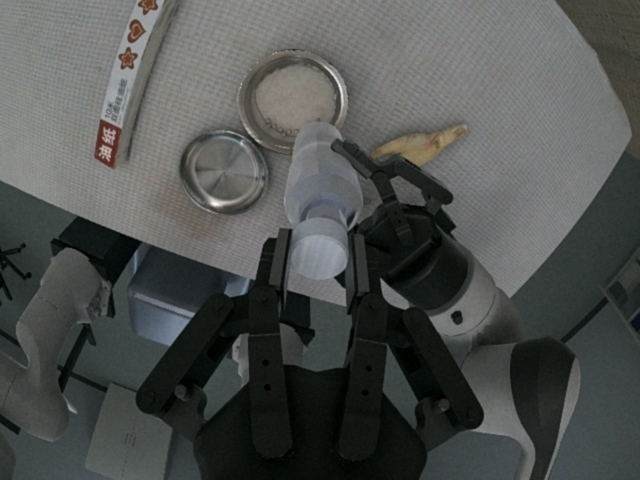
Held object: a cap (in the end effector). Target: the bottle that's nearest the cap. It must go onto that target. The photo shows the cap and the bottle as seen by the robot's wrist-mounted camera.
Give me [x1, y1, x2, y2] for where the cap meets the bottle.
[260, 160, 370, 270]
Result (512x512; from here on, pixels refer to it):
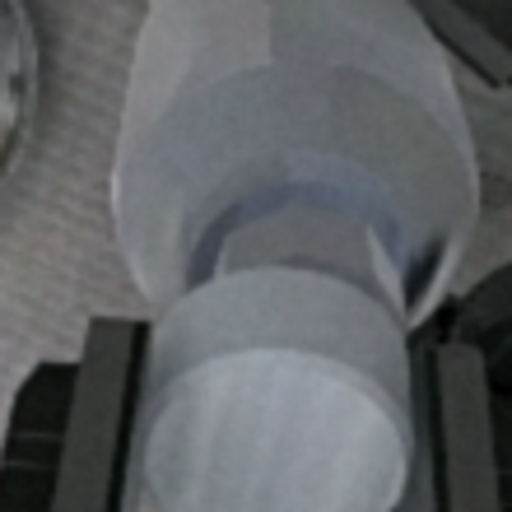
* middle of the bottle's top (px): (308,341)
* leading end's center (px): (278,373)
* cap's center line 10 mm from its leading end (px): (276,428)
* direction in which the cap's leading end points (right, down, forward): [0.03, -0.63, 0.77]
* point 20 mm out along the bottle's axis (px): (316,442)
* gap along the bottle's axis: 9.6 mm
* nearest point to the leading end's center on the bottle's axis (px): (312,387)
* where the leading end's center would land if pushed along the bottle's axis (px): (276,327)
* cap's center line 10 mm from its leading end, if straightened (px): (281,425)
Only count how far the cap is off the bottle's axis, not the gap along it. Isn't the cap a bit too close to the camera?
Yes
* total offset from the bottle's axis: 4.6 mm
